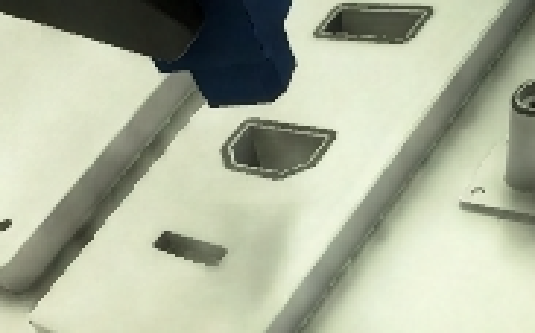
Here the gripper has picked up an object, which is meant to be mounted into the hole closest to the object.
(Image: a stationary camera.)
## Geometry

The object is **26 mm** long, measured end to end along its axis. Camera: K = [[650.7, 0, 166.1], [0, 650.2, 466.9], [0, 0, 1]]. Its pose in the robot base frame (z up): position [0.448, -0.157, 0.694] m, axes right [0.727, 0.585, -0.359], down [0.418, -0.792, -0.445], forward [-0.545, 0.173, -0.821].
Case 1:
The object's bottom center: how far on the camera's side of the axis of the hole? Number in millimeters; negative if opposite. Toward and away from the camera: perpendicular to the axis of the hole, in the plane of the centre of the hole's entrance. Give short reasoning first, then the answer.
Bottom at (247, 87), hole at (271, 148)
Gap along the axis ≈ 15.3 mm
Pushed straight in, it lands at (267, 159)
Its miss has a component of 8.1 px towards the camera
Scale that way ≈ 3.24 px/mm
Offset = 8.1 / 3.24 = 2.5 mm
Final answer: 2.5
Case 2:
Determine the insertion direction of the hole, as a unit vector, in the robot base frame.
[0.00, 0.00, -1.00]
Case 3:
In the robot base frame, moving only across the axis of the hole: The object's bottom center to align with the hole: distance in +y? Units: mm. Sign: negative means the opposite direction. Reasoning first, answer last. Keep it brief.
Move right ≈ 1.3 mm, along [0.72, 0.70, 0.00]
Move away from the camera ≈ 2.5 mm, along [-0.70, 0.72, 0.00]
y: 1.3 × 0.7 + 2.5 × 0.72 = 2.7 mm
Final answer: 2.7
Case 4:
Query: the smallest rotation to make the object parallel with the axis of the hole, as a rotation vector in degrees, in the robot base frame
[-10, 2, 0]
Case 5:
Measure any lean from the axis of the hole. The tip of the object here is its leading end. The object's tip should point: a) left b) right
a
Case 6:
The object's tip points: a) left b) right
b
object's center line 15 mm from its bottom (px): (212, 11)
